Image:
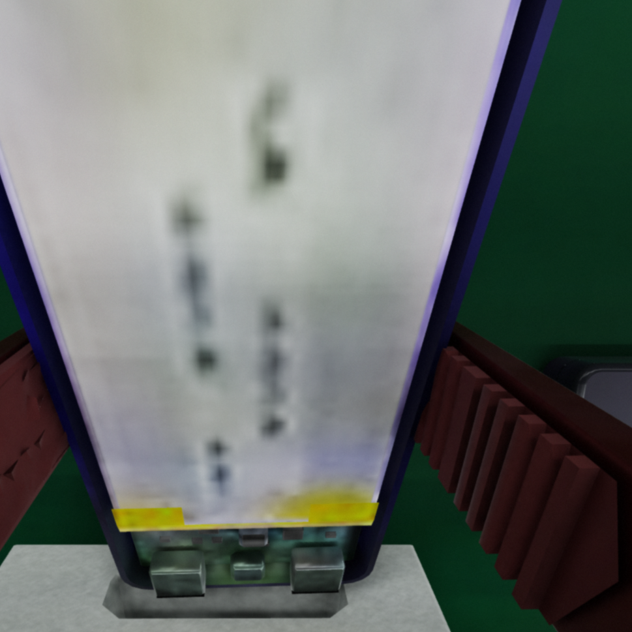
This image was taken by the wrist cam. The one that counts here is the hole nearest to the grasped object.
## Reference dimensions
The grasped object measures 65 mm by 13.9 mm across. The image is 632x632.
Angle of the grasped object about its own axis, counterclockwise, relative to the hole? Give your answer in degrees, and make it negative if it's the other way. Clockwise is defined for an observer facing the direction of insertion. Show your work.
Across its leading end, its midline runs from [140, 577] to [353, 571]
Matched to the hole, that would run from [140, 575] to [354, 573]
So it's rolled about 1° counterclockwise
So: 1
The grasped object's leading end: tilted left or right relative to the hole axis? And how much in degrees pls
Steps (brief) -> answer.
Leading end at [247, 574]
50 mm back along its center line: [245, 447]
If it were straight, that would be at [248, 416]
The difference has a component of 4.7 px left
At about 4.72 px/mm, that's 4.7 / 4.72 = 1.0 mm
Its tail end leans asin(1.0 / 50) = 1° that way, so its leading end points right
So: 1° right
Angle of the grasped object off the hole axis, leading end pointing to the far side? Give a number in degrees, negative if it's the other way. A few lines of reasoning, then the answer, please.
Leading end at [247, 574]
50 mm back along its center line: [245, 447]
If it were straight, that would be at [248, 416]
The difference has a component of 26.0 px to the near side
At about 2.53 px/mm, that's 26.0 / 2.53 = 10.3 mm
Its tail end leans asin(10.3 / 50) = 12° that way, so its leading end points to the far side
So: 12
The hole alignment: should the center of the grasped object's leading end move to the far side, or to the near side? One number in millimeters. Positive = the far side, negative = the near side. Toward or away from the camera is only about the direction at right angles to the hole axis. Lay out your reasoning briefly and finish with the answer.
Leading end at [247, 574], hole at [226, 593]
Gap along the axis ≈ 5.2 mm
Pushed straight in, it lands at [247, 587]
Its miss has a component of 5.0 px to the far side
Scale that way ≈ 3.13 px/mm
Offset = 5.0 / 3.13 = 1.6 mm
So: -1.6
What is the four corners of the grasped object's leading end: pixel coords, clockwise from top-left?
[144, 557], [349, 551], [358, 592], [136, 598]
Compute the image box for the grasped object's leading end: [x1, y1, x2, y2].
[136, 551, 358, 598]
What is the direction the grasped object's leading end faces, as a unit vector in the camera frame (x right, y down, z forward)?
[0.00, 0.79, 0.62]
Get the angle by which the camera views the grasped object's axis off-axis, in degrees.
28
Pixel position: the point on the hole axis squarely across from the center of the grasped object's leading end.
[226, 580]
